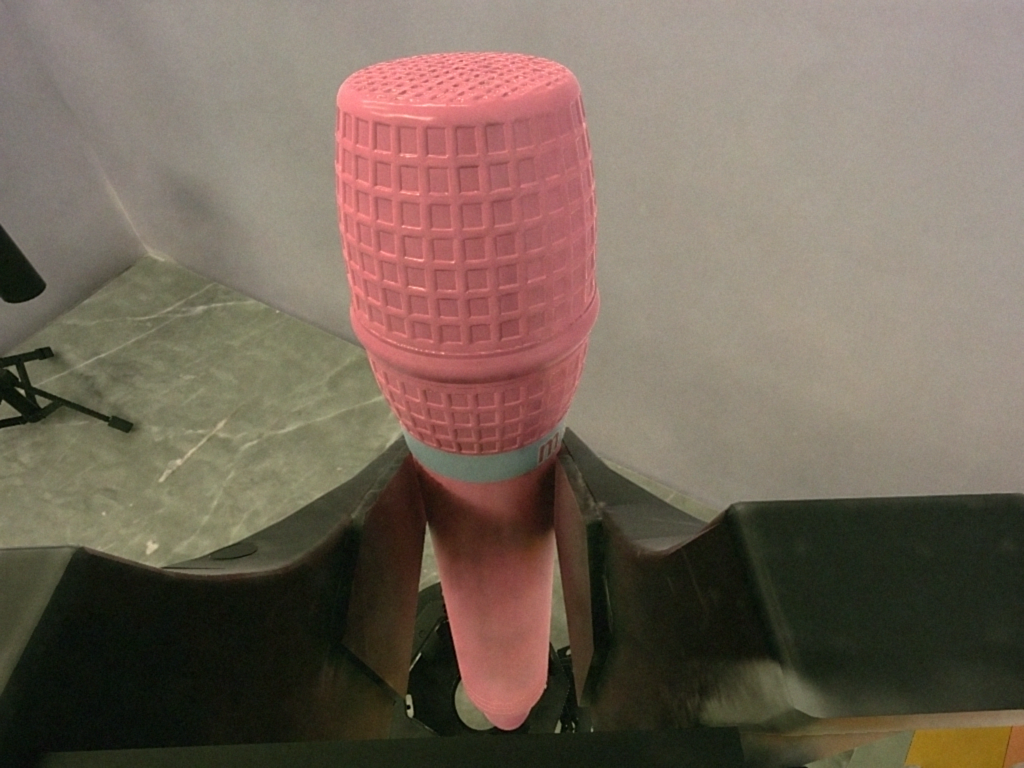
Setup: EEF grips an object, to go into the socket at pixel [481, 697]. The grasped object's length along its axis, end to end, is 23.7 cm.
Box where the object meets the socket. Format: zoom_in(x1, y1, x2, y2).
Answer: zoom_in(420, 528, 660, 768)
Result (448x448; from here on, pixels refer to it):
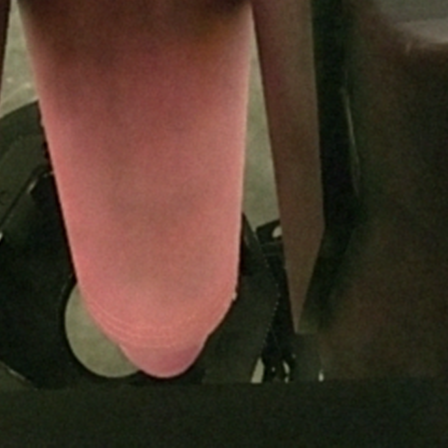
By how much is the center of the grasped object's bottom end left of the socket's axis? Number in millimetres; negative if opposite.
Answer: -13.7
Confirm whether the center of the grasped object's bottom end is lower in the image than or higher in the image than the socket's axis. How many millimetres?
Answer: lower, 10.8 mm
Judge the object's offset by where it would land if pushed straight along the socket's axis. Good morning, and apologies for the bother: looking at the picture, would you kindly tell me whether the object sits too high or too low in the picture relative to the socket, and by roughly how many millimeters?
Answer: Too low, by 10.8 mm
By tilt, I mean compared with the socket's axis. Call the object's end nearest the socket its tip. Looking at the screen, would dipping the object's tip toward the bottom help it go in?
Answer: No
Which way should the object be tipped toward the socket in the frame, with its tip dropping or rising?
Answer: rising
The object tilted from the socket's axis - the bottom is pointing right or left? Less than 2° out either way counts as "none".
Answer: none
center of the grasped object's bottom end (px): [163, 337]
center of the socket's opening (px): [114, 315]
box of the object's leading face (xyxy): [125, 298, 201, 379]
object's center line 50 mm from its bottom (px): [155, 236]
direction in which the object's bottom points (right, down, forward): [0.02, 0.76, 0.64]
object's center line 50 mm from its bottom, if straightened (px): [160, 301]
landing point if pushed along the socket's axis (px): [165, 363]
